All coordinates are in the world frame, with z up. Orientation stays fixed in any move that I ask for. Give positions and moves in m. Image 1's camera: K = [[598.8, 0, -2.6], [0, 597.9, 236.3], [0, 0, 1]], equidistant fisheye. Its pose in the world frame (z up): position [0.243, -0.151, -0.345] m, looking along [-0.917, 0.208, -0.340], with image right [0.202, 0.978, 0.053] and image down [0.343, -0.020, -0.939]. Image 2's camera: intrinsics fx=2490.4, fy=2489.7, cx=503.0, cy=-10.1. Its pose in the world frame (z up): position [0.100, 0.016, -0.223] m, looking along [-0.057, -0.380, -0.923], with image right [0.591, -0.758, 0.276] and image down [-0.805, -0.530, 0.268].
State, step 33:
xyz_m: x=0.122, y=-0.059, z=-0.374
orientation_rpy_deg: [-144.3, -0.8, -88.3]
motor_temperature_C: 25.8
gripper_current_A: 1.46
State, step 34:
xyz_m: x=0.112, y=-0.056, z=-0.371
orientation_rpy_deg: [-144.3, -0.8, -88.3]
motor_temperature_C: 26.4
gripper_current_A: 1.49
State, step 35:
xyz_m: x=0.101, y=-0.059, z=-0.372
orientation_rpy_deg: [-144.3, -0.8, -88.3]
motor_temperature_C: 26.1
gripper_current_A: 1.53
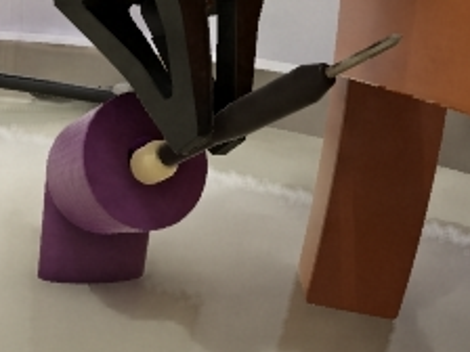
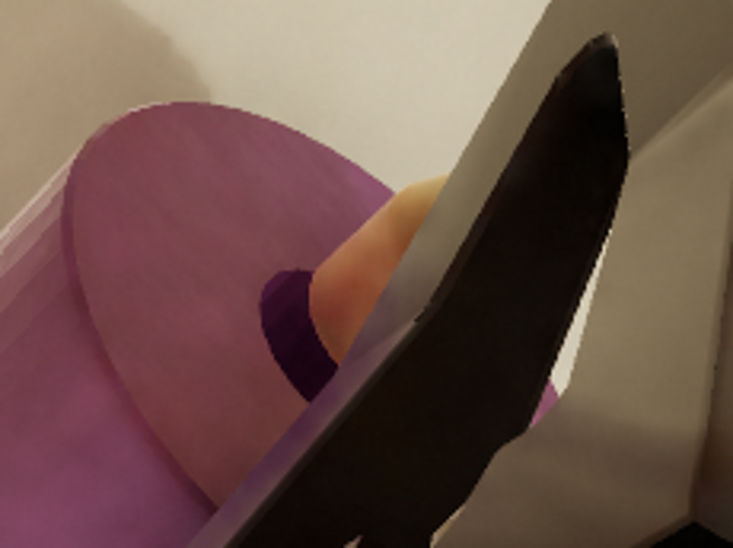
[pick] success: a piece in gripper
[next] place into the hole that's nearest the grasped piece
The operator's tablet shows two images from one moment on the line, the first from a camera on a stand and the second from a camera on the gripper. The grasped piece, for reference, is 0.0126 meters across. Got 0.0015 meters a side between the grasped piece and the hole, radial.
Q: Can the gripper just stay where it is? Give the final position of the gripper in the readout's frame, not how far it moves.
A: x=0.101, y=-0.059, z=-0.372

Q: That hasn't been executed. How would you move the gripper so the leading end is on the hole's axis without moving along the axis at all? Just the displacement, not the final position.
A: x=-0.001, y=0.002, z=0.003
